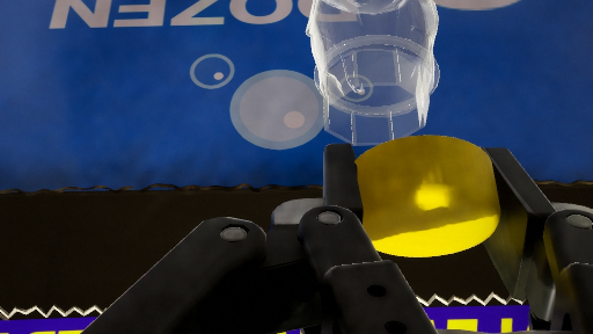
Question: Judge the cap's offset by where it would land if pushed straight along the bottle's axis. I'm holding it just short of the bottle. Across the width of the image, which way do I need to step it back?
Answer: To the left.
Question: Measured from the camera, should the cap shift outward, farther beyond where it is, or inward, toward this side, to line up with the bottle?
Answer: Outward
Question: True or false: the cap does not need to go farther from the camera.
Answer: False
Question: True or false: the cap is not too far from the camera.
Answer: True
